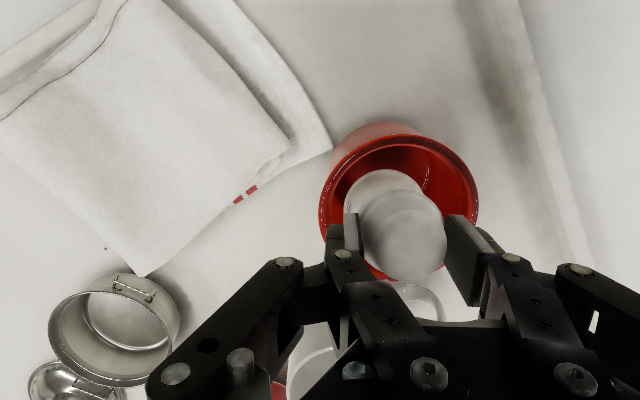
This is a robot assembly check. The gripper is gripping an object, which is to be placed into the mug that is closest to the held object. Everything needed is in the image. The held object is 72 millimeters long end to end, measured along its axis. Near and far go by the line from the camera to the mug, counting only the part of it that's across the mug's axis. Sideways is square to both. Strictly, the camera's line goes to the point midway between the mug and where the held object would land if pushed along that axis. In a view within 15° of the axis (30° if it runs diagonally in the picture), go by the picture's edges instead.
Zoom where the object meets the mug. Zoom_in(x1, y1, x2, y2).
zoom_in(180, 60, 520, 400)
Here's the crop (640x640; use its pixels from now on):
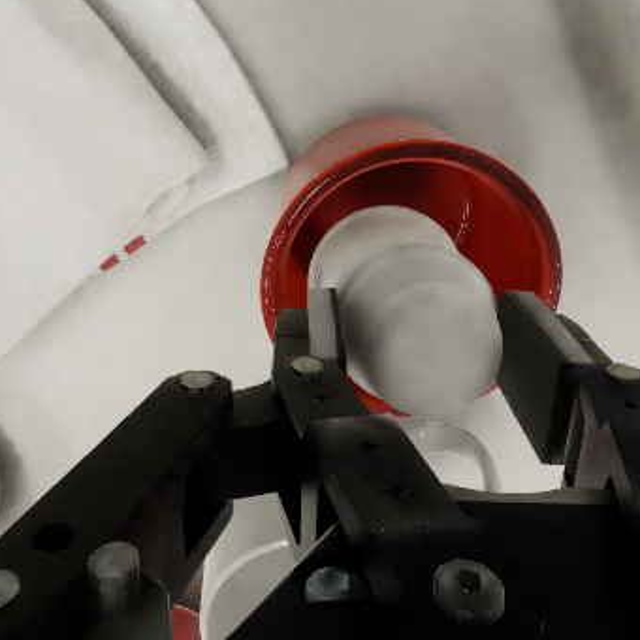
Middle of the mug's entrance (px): (408, 290)
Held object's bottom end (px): (384, 281)
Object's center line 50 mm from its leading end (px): (415, 326)
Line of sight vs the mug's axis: 26°
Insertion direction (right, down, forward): [0.01, -0.37, 0.93]
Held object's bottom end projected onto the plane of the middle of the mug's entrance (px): (382, 276)
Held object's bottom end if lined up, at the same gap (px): (411, 296)
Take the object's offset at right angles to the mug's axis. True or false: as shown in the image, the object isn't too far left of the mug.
False
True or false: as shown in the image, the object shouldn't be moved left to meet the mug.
True
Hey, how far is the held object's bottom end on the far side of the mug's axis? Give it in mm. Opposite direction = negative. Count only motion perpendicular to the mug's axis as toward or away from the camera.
-7.8
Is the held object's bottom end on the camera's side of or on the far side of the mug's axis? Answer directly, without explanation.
Camera's side
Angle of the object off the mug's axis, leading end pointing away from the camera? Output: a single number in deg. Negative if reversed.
11
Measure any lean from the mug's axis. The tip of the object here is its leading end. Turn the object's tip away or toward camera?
toward
